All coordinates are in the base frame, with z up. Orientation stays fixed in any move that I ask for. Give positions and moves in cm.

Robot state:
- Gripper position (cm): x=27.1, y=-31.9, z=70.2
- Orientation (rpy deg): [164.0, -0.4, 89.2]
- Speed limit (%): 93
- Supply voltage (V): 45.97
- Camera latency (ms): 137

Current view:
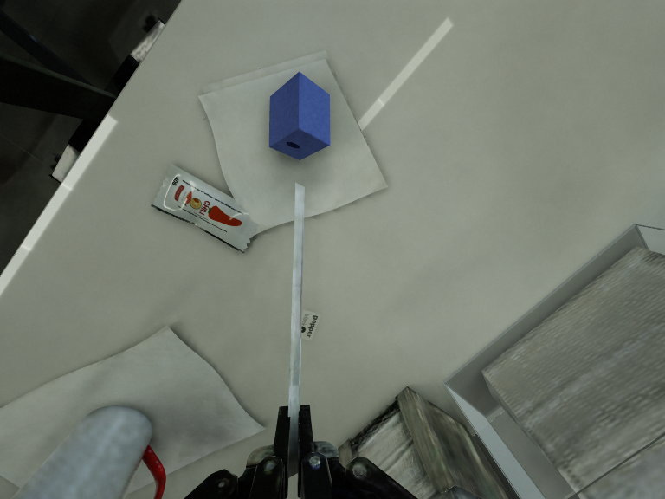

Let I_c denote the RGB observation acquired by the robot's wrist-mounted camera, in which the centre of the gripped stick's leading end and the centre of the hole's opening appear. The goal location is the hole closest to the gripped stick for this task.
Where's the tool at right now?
x=27.1, y=-31.9, z=70.2
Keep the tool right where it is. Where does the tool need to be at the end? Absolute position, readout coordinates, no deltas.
x=27.1, y=-31.9, z=70.2
